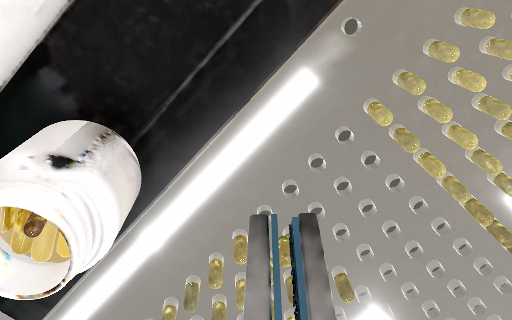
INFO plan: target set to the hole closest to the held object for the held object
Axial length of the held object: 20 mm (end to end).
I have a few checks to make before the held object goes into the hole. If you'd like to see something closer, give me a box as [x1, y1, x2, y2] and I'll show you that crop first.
[220, 160, 350, 290]
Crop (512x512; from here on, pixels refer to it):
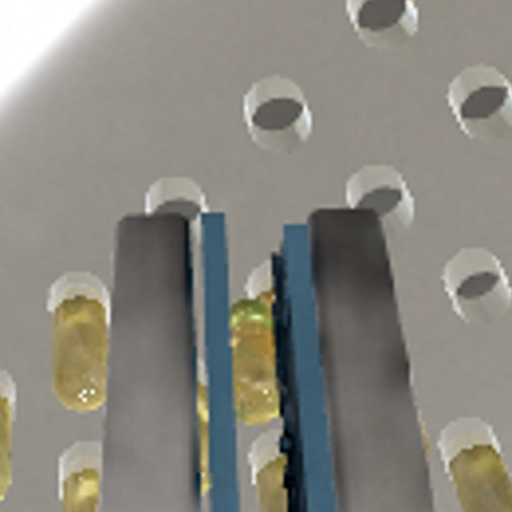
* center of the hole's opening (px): (178, 225)
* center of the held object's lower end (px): (248, 319)
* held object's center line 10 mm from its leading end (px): (251, 359)
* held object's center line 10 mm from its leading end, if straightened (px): (260, 377)
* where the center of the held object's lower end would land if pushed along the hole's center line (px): (224, 206)

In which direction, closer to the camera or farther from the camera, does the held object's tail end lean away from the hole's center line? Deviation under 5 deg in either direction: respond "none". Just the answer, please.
closer

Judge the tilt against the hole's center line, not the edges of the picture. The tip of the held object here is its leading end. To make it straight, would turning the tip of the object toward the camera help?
Yes

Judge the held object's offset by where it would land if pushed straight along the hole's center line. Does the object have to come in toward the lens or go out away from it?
out

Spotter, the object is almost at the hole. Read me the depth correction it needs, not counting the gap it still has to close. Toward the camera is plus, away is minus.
-1.2 mm

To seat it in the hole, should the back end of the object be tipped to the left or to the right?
right

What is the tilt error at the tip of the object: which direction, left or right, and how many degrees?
Right, 3°
